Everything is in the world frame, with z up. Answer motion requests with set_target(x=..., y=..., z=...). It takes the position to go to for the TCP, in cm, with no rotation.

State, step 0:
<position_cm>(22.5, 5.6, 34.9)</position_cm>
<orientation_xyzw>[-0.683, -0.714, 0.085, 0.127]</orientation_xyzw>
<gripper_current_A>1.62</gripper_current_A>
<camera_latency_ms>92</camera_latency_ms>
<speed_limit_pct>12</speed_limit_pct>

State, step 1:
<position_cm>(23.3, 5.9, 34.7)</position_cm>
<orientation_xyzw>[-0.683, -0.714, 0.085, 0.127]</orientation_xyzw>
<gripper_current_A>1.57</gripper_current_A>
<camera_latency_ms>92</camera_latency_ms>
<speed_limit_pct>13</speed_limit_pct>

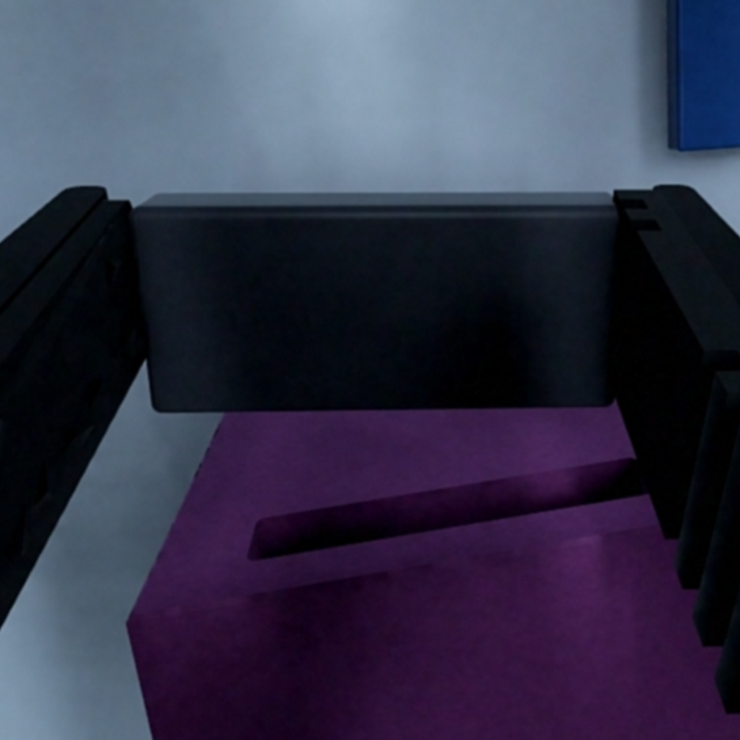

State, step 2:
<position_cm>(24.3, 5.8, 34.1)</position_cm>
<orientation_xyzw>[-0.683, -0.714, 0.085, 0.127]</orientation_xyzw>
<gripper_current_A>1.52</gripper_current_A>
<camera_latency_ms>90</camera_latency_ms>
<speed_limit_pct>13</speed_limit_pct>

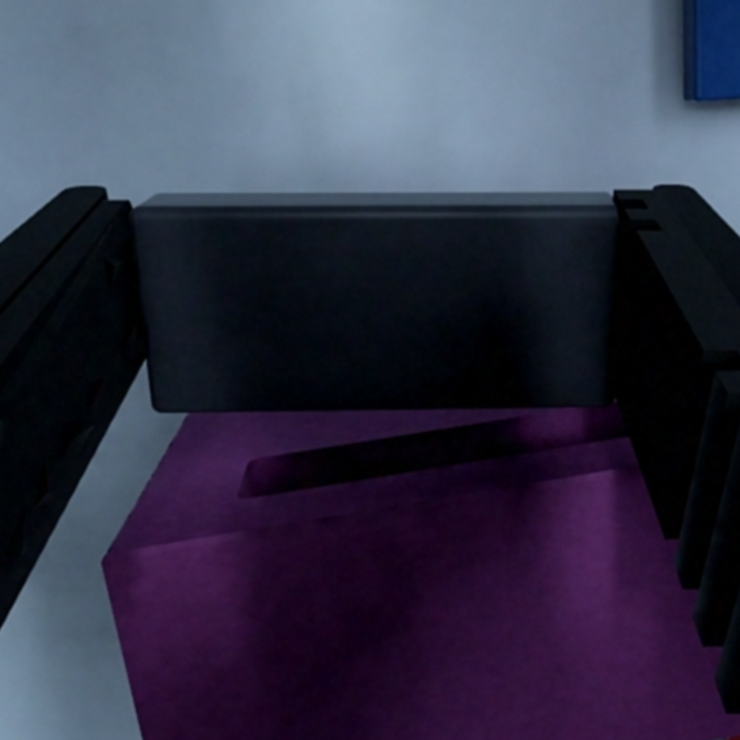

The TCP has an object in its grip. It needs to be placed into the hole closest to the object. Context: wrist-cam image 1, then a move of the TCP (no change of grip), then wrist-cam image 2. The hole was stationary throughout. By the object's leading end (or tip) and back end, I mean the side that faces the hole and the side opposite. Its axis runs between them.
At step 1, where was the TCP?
(23.3, 5.9, 34.7)
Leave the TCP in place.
set_target(x=24.3, y=5.8, z=34.1)
